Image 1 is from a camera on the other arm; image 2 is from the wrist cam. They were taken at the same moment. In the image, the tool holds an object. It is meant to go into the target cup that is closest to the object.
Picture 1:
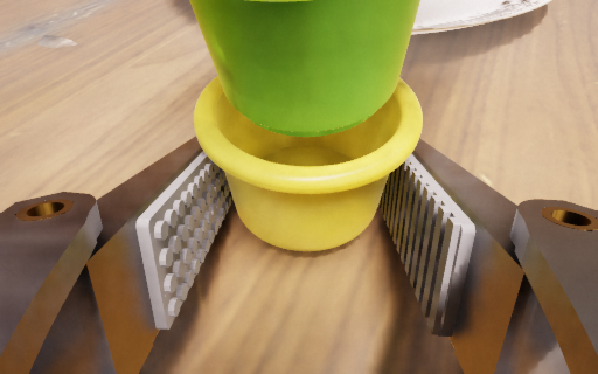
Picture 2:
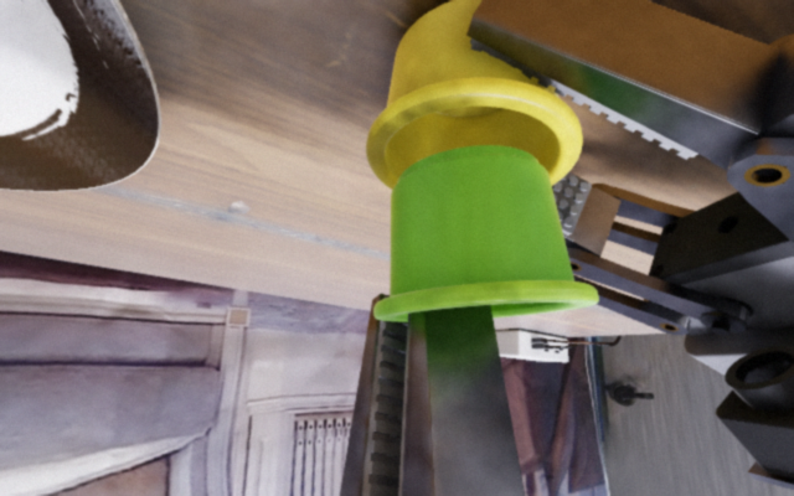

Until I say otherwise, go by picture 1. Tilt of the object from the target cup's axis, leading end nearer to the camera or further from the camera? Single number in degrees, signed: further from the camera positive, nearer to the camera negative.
7.5
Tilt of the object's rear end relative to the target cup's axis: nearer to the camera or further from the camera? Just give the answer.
nearer
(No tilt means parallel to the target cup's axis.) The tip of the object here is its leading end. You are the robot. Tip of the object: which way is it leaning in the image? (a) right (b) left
a
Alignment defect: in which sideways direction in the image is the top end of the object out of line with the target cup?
Left
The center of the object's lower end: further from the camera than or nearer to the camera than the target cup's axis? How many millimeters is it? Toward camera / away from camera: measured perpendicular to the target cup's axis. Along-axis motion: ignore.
further, 0.7 mm
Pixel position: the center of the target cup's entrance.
(307,99)
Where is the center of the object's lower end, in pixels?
(309,80)
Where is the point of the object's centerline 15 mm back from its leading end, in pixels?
(306,18)
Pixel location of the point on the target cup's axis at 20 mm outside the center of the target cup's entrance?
(309,13)
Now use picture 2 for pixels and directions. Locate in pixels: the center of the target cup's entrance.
(468,166)
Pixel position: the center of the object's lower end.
(465,180)
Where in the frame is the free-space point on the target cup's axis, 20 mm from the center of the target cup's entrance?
(467,236)
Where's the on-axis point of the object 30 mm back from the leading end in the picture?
(478,295)
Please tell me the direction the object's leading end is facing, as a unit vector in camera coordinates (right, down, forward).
[-0.05, -0.97, 0.25]
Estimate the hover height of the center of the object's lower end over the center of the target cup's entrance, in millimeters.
4.7 mm
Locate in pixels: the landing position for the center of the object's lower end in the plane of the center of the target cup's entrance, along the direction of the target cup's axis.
(466,165)
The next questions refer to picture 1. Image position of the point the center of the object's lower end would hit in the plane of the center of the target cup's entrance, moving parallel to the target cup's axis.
(309,98)
